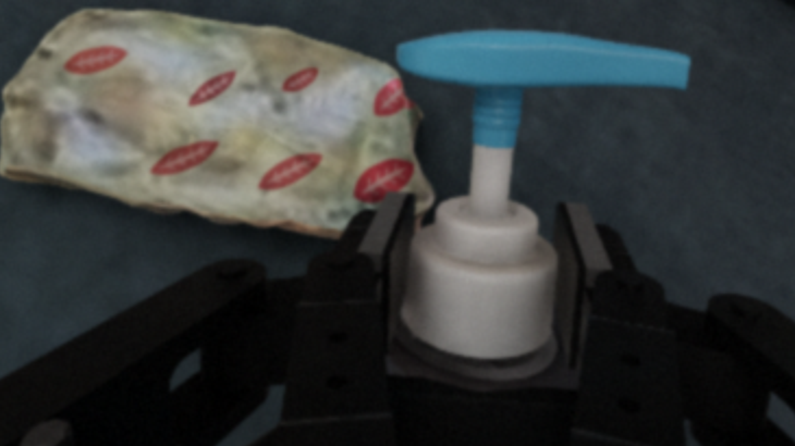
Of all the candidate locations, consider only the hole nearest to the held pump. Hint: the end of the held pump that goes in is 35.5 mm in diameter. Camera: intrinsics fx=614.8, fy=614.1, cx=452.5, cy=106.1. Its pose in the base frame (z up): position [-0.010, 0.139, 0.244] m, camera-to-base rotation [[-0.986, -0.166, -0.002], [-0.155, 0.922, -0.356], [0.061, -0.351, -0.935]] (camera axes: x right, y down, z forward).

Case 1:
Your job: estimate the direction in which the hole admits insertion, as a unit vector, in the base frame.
[0.04, 0.85, -0.53]

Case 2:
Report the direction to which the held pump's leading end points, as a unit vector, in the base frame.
[-0.08, 0.87, -0.49]

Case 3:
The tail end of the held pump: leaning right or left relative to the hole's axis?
left

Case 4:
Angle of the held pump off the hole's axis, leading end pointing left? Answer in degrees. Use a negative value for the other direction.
-7

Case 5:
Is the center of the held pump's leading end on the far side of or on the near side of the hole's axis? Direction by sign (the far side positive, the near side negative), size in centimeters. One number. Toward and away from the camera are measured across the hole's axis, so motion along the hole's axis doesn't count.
-0.6

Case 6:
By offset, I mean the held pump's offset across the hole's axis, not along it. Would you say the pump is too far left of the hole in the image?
No

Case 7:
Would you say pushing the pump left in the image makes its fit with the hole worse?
No

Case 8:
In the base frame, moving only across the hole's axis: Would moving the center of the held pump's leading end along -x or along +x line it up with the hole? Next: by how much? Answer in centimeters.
0.0 cm

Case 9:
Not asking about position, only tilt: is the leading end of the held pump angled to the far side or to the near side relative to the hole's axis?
near side

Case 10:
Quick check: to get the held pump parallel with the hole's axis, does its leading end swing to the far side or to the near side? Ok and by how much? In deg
far side, 2°
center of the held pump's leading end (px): [477, 317]
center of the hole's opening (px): [471, 322]
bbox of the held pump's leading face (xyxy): [404, 284, 550, 358]
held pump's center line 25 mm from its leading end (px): [486, 218]
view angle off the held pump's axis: 63°
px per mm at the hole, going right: 4.0
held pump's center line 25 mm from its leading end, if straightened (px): [499, 221]
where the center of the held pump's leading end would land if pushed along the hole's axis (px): [472, 336]
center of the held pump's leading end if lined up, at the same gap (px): [475, 303]
